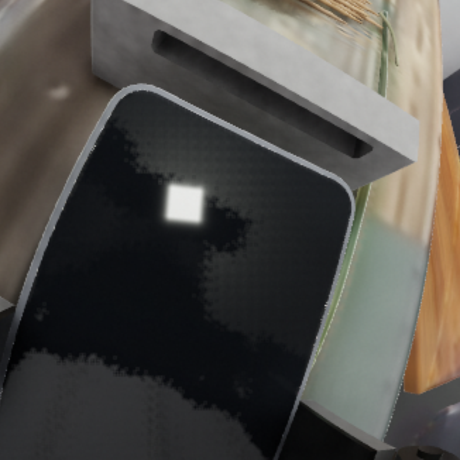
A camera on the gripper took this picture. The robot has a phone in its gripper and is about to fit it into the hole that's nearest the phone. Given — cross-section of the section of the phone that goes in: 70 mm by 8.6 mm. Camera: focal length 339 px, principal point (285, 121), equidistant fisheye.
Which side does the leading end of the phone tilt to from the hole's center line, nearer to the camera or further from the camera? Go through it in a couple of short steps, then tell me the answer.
If it were straight, the phone would be seen about 61° from end-on
It's seen about 67° from end-on
Its tail end leans 67 - 61 = 6° further from the camera, so its leading end points nearer to the camera
So: Nearer

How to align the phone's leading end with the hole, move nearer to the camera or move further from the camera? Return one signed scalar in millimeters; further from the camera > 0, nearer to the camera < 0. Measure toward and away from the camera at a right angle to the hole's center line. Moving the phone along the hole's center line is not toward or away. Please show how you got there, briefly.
Leading end at (248, 137), hole at (265, 99)
Gap along the axis ≈ 13.2 mm
Pushed straight in, it lands at (264, 99)
Its miss has a component of 0.2 px further from the camera
Scale that way ≈ 2.1 px/mm
Offset = 0.2 / 2.1 = 0.1 mm
So: -0.1

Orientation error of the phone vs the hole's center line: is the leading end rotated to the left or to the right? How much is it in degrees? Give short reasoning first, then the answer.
Leading end at (248, 137)
50 mm back along its center line: (177, 324)
If it were straight, that would be at (177, 327)
The difference has a component of 0.3 px to the left
At about 4.58 px/mm, that's 0.3 / 4.58 = 0.1 mm
Its tail end leans asin(0.1 / 50) = 0° that way
So: 0°

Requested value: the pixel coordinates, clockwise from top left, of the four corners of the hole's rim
(155, 27), (376, 148), (355, 160), (150, 50)

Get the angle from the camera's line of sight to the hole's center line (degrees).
54°

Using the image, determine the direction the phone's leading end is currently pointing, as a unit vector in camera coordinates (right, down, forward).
[0.29, -0.83, 0.47]
